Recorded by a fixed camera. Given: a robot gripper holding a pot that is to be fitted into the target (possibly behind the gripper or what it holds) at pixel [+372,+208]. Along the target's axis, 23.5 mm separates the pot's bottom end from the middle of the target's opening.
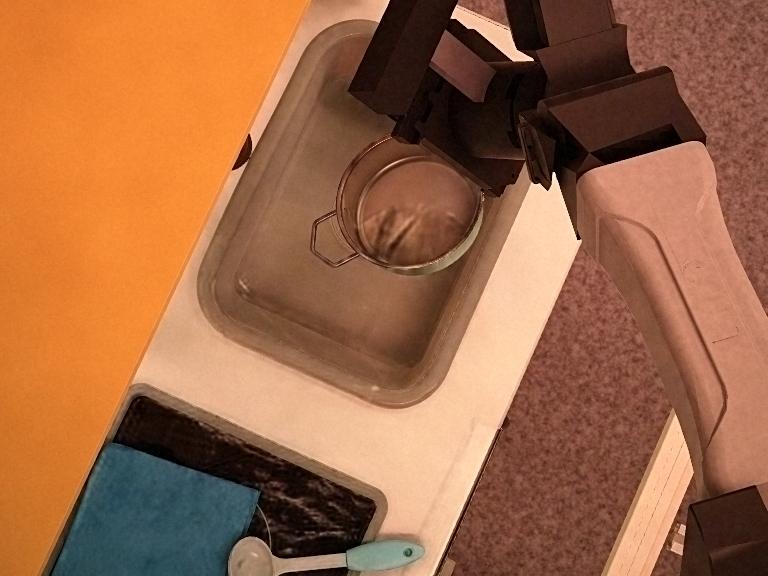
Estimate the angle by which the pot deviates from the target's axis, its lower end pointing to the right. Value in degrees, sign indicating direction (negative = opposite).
15
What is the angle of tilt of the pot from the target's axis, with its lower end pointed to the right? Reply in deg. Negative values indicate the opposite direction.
15
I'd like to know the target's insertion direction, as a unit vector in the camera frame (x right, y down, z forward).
[-0.01, 0.12, 0.99]
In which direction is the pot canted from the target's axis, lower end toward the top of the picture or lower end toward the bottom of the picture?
down
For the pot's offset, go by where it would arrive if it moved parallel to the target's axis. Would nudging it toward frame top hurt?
No
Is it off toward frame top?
No
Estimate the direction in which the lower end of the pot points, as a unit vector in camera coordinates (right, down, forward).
[0.25, 0.32, 0.91]
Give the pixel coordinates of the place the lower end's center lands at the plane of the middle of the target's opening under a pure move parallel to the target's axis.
(417, 220)
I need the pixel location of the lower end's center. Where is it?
(418, 215)
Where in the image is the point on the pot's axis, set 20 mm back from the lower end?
(412, 204)
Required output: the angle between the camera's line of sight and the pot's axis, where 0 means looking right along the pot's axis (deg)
25 degrees
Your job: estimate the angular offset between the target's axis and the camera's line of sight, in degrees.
10 degrees
